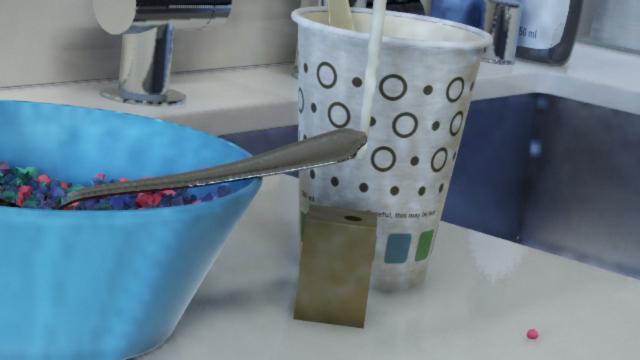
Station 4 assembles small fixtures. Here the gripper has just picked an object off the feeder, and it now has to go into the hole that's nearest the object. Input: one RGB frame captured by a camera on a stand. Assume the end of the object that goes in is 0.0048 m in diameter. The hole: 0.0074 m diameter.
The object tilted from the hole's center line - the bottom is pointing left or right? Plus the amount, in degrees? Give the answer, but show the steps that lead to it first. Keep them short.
Bottom at [360, 159]
50 mm back along its center line: [375, 36]
If it were straight, that would be at [376, 37]
The difference has a component of 0.9 px left
At about 2.52 px/mm, that's 0.9 / 2.52 = 0.4 mm
Its back end leans asin(0.4 / 50) = 0° that way
=> 0°
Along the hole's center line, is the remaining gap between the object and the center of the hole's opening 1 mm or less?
No
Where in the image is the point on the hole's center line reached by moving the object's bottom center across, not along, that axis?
[360, 160]
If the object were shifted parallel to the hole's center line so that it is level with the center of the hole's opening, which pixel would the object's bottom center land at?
[353, 217]
